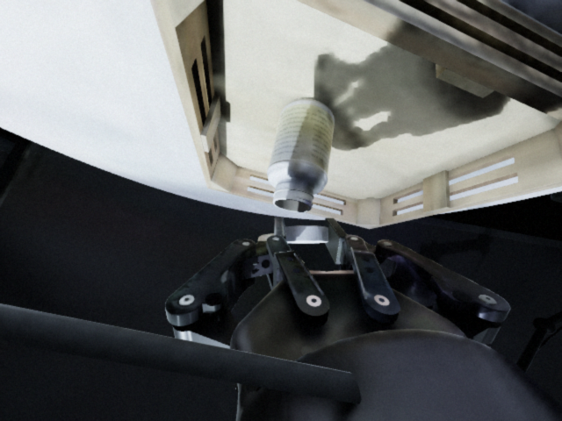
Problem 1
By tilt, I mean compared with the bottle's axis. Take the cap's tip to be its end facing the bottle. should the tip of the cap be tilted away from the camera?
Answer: yes
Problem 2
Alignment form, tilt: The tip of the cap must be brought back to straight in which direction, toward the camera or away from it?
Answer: The tip must be brought back 5° away from the camera.
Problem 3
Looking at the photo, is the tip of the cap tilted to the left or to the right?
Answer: To the left.
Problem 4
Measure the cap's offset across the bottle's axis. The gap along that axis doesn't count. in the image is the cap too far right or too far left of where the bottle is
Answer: too far right
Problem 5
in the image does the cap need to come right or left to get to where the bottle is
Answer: left
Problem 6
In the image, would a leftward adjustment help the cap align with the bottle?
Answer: Yes
